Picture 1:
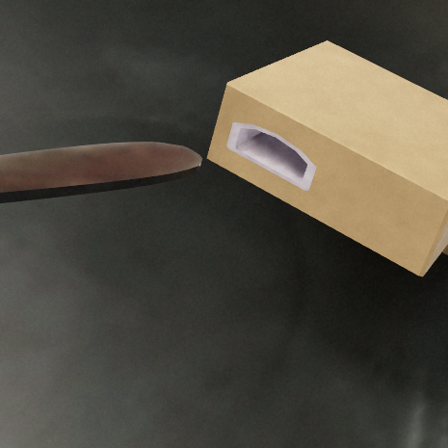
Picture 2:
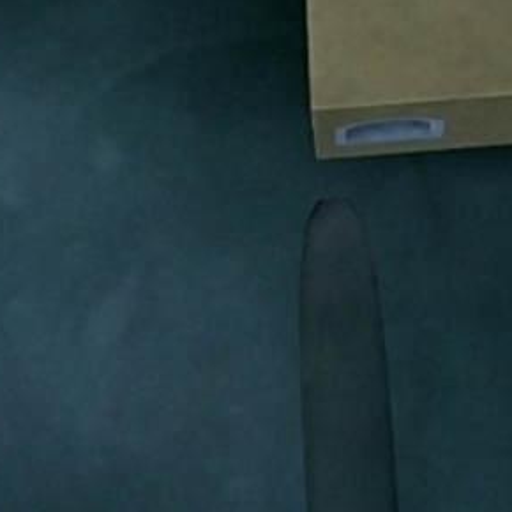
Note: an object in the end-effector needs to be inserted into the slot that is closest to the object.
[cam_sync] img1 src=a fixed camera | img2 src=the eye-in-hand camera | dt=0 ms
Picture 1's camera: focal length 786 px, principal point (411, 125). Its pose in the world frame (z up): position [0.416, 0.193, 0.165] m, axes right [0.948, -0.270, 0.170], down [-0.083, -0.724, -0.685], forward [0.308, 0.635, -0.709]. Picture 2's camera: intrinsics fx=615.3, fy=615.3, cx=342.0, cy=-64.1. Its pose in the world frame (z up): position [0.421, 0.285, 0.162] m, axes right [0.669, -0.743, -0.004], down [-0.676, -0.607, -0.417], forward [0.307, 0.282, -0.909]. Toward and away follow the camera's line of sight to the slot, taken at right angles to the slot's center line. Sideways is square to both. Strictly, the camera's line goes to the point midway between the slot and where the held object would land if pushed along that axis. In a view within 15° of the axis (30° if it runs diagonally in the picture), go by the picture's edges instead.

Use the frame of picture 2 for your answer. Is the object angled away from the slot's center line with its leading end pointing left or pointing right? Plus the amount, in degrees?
Left, 1 degree

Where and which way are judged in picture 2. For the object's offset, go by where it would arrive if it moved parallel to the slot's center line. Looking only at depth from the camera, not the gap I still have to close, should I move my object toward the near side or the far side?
Toward the near side.

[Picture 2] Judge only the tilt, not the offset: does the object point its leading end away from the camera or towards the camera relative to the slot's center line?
Away

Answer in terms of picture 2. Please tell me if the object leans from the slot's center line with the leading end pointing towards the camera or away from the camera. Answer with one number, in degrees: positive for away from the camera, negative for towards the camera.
18
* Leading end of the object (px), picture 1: (190, 154)
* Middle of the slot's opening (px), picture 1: (271, 152)
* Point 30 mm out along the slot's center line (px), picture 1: (169, 214)
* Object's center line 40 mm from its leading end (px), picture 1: (29, 170)
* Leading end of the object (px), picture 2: (333, 202)
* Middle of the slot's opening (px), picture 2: (389, 130)
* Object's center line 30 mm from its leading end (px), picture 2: (345, 418)
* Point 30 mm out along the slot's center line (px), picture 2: (418, 335)
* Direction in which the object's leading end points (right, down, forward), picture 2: [-0.06, -0.43, 0.90]
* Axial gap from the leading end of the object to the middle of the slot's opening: 10 mm
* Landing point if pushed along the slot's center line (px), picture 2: (329, 141)
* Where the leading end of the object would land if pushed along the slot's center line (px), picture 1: (223, 137)
